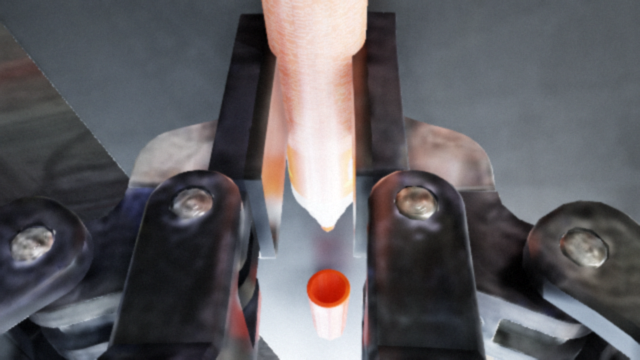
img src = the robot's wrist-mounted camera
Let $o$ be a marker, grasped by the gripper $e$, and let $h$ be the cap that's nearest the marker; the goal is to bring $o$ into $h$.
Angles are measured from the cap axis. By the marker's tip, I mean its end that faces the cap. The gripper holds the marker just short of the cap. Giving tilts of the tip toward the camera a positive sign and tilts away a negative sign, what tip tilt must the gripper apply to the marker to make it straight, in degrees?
+10°
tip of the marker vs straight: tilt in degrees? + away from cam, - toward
+10°
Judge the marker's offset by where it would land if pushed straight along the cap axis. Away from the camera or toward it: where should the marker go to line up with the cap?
Away from it
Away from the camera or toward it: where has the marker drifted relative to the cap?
Toward it
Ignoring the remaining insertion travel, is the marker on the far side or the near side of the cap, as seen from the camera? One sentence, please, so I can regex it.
It is on the near side.
